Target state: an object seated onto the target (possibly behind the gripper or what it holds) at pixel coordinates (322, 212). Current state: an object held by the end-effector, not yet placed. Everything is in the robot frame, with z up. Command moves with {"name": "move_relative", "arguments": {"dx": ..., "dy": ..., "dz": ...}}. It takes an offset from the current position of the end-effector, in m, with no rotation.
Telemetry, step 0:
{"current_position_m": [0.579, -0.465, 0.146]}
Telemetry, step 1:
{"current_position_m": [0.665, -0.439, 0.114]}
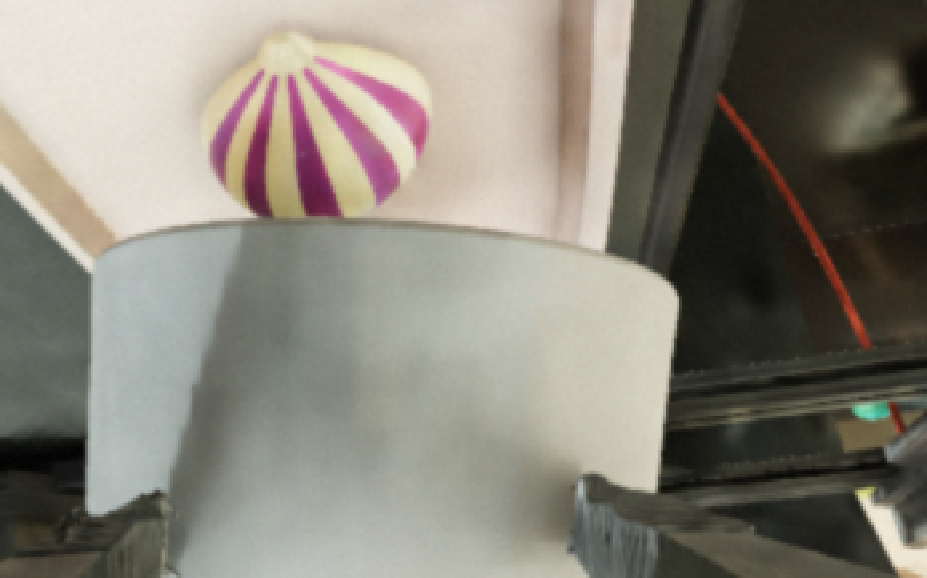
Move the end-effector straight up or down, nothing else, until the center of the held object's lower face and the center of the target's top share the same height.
{"name": "move_relative", "arguments": {"dx": 0.000, "dy": 0.000, "dz": -0.023}}

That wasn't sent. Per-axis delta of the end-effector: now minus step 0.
[0.086, 0.026, -0.032]
